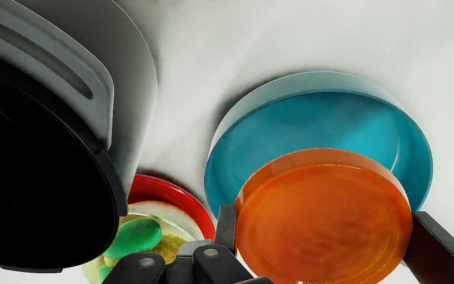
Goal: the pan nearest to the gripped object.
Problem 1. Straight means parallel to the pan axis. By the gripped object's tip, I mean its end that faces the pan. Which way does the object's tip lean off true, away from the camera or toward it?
Away

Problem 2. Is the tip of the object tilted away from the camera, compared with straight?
Yes

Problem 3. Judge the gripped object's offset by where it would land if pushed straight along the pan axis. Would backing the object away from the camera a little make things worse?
No

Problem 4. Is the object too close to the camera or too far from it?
Too close

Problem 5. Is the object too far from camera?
No

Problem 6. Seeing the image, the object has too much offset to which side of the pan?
The left

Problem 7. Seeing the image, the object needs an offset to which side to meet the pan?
The right

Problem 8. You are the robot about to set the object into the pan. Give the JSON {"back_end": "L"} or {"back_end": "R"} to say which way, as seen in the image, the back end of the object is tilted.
{"back_end": "R"}

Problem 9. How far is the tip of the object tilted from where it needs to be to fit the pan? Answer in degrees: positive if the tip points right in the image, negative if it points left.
-2°

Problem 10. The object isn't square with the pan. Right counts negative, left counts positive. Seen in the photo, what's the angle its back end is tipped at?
-2°
